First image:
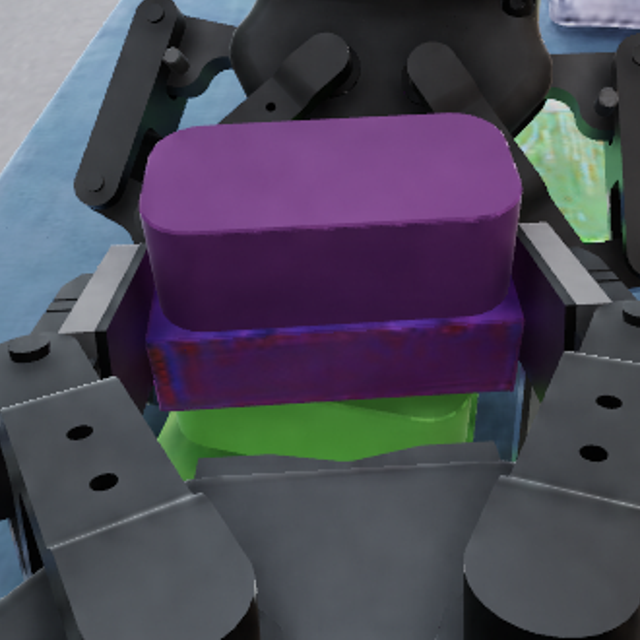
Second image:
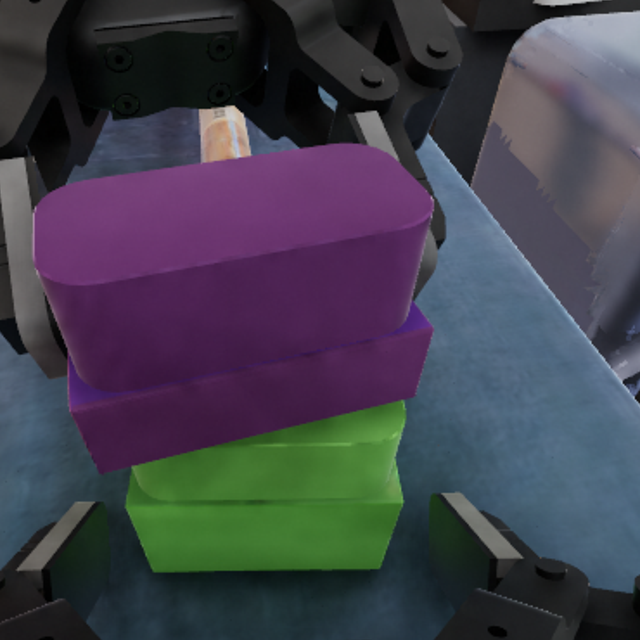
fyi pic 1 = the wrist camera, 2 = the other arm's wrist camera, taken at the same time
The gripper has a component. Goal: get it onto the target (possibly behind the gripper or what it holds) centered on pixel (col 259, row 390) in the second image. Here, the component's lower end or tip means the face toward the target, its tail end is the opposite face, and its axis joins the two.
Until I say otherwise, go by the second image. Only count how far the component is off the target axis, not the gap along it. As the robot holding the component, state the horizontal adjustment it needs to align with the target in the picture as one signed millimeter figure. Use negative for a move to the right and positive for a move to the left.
-2.7 mm
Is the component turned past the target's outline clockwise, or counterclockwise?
counterclockwise
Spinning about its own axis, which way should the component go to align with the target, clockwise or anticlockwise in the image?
It should go clockwise.
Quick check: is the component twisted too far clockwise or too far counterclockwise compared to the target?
counterclockwise
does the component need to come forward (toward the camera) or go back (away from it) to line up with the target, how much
forward, 1.0 mm
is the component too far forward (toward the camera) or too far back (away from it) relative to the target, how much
too far back, 1.0 mm
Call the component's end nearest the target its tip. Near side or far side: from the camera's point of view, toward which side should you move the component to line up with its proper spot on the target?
Near side
